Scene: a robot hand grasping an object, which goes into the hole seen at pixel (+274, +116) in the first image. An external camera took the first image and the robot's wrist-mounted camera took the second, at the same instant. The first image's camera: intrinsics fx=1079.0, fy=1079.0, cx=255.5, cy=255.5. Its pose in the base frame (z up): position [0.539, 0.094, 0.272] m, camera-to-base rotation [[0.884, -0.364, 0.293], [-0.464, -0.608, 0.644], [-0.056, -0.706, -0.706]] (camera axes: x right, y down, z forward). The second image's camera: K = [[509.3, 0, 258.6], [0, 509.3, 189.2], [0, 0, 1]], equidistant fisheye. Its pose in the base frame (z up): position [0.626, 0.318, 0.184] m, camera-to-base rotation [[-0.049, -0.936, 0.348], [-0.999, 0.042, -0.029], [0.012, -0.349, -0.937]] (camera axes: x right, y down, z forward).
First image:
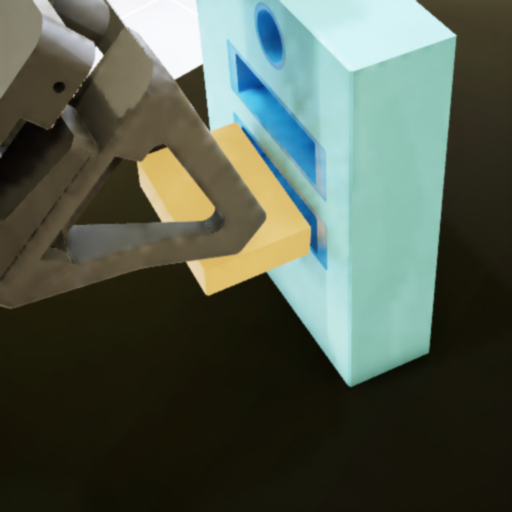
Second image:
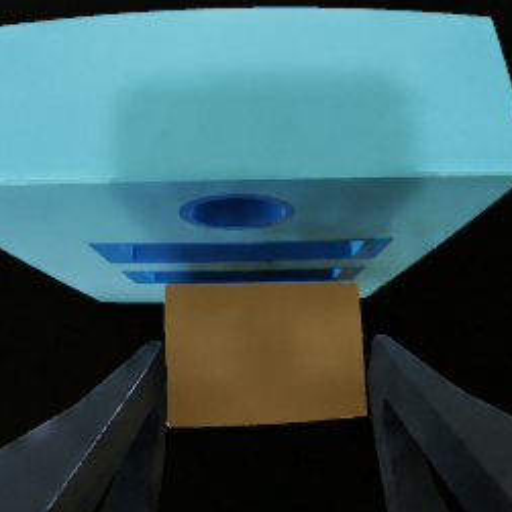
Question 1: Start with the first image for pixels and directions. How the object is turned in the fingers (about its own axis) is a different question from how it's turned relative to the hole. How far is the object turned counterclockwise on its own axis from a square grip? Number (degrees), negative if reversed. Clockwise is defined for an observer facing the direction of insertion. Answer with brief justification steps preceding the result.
Across its leading end, its midline runs from (236,134) to (311,240)
Square in the fingers, that would run from (237,143) to (311,232)
So it's rolled about 9° clockwise
So: -9
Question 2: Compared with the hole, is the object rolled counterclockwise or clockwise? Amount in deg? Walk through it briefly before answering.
Across its leading end, its midline runs from (236,134) to (311,240)
Matched to the hole, that would run from (237,142) to (311,233)
So it's rolled about 8° clockwise
So: 8° clockwise
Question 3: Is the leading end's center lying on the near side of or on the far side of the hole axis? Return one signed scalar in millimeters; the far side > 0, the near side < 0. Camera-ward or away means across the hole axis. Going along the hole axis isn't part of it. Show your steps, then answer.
The first image: leading end at (272,185), hole at (274,116)
The second image: leading end at (260,287), hole at (241,253)
Let g be the gap along the axis, d the offset away from the first image's camera, and s the offset downward in the first image
s ≈ 19.1 mm
In the first image it looks 7.3 mm out along the axis: 0.94 g + 0.33 d - 0.01 s = 7.3
In the second image it looks 4.8 mm across the axis (right is positive): -0.73 d + 0.69 s = 4.8
Solving: g = 3.9 mm, d = 11.5 mm
So: 11.5
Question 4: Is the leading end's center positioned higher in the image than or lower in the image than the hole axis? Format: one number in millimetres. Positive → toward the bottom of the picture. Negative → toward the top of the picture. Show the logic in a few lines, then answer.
Leading end at (272,185), hole at (274,116)
Gap along the axis ≈ 3.9 mm
Pushed straight in, it lands at (284,181)
Its miss has a component of 64.3 px toward the bottom of the picture
Scale that way ≈ 3.37 px/mm
Offset = 64.3 / 3.37 = 19.1 mm
So: 19.1
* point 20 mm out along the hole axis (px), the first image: (212,138)
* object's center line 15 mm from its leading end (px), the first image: (228,203)
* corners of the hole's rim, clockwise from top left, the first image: (235,52), (315,143), (316,186), (238,93)
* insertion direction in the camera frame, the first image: [0.90, -0.35, 0.28]
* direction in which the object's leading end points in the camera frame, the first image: [0.89, -0.36, 0.28]
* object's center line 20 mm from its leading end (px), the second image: (264,366)
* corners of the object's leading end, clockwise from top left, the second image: (164,283), (359,280), (343,288), (166,291)
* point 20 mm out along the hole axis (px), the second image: (242,346)
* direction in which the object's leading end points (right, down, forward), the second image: [-0.04, -0.94, 0.34]
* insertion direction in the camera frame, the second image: [-0.02, -0.94, 0.35]
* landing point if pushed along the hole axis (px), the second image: (260,272)
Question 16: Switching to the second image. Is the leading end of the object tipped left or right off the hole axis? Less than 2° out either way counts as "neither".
neither
